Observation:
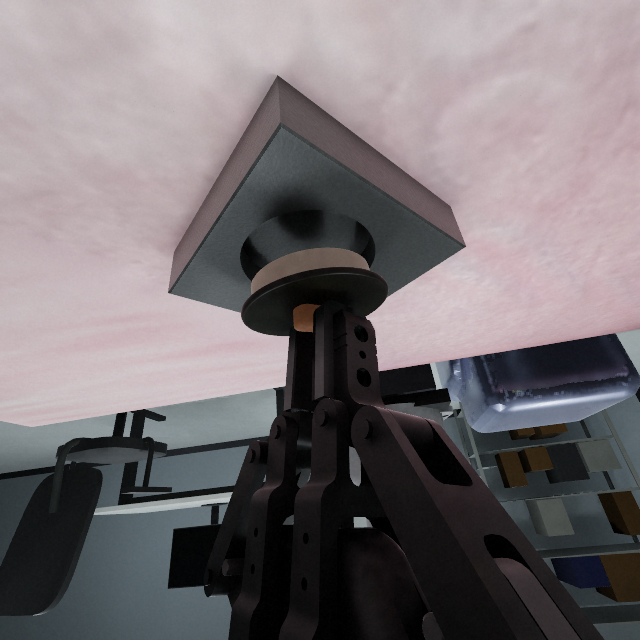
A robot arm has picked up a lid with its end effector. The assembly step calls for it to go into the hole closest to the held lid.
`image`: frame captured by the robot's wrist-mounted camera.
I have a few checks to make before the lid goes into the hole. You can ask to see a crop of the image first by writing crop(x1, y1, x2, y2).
crop(150, 80, 440, 370)
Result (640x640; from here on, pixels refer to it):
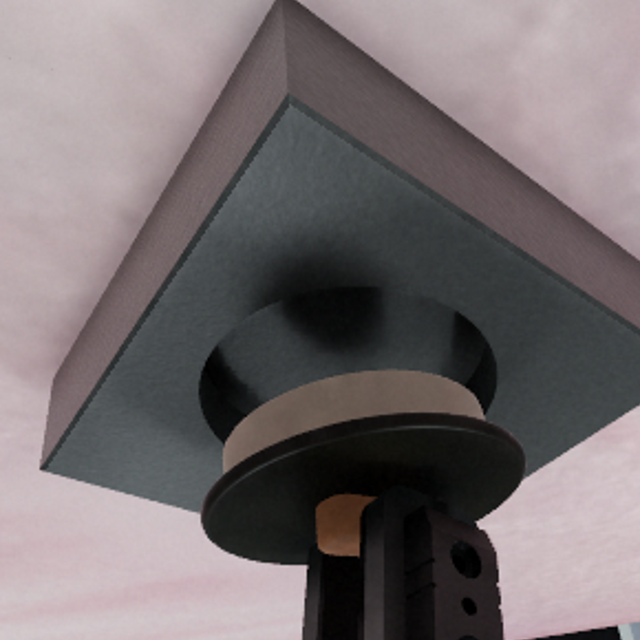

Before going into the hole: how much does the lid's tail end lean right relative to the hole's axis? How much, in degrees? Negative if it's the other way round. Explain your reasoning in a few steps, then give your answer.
Leading end at (353, 442)
10 mm back along its center line: (363, 490)
If it were straight, that would be at (358, 487)
The difference has a component of 5.3 px right
At about 5.49 px/mm, that's 5.3 / 5.49 = 1.0 mm
Its tail end leans asin(1.0 / 10) = 6° that way, so its leading end points left
Answer: 6

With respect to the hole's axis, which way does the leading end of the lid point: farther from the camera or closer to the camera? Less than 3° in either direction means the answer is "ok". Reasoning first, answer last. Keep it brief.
If it were straight, the lid would be seen about 54° from end-on
It's seen about 63° from end-on
Its tail end leans 63 - 54 = 9° farther from the camera, so its leading end points closer to the camera
Answer: closer

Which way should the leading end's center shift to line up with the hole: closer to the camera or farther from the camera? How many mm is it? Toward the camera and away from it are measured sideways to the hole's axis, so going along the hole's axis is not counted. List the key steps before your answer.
Leading end at (353, 442), hole at (350, 400)
Gap along the axis ≈ 15.8 mm
Pushed straight in, it lands at (347, 377)
Its miss has a component of 22.6 px closer to the camera
Scale that way ≈ 3.22 px/mm
Offset = 22.6 / 3.22 = 7.0 mm
Answer: farther, 7.0 mm

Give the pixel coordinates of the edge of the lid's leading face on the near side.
(349, 371)

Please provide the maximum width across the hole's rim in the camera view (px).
299 px

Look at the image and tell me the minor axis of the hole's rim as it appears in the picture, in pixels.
193 px

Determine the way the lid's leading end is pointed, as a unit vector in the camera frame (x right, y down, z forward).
[-0.19, -0.92, 0.35]

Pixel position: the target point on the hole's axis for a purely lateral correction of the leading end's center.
(356, 463)

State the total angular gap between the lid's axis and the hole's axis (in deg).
10°
